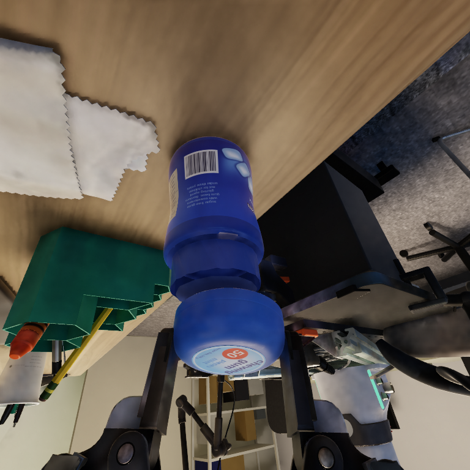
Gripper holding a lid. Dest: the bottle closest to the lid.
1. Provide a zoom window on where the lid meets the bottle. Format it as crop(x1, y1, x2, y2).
crop(140, 240, 300, 400)
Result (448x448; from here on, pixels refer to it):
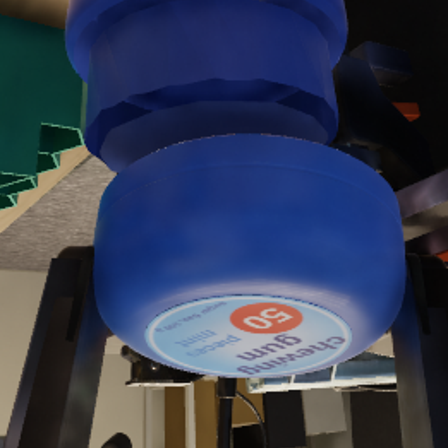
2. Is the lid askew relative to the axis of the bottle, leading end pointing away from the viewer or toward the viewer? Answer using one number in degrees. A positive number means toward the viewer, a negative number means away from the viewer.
-11.5
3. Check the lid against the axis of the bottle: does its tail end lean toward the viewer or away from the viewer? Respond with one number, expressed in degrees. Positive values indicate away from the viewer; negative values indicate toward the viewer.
-11.5
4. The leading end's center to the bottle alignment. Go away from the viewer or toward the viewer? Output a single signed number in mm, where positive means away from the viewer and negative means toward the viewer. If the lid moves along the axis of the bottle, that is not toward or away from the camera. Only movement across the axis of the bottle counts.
-3.0
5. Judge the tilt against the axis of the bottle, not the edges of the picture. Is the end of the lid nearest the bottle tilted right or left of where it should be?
right
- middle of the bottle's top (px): (215, 150)
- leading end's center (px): (250, 216)
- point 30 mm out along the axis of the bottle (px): (224, 323)
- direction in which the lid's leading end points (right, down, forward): [-0.01, -0.69, 0.72]
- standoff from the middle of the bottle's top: 12.1 mm
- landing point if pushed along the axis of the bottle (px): (245, 153)
